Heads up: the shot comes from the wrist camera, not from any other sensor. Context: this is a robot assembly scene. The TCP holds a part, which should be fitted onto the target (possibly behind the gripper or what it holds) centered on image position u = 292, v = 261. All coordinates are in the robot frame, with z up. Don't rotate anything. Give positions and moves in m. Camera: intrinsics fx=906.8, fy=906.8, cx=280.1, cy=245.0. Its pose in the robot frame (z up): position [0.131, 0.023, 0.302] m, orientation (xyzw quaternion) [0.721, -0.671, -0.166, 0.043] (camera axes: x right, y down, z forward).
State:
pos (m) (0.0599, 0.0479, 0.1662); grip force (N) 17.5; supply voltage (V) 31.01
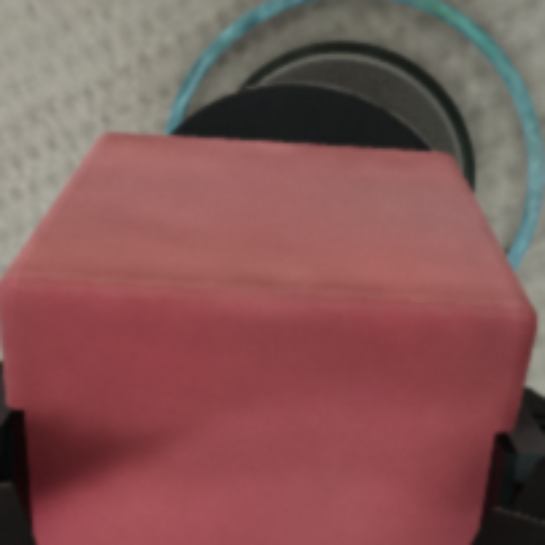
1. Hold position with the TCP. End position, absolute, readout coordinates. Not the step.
(0.0599, 0.0479, 0.1662)
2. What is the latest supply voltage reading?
31.01 V
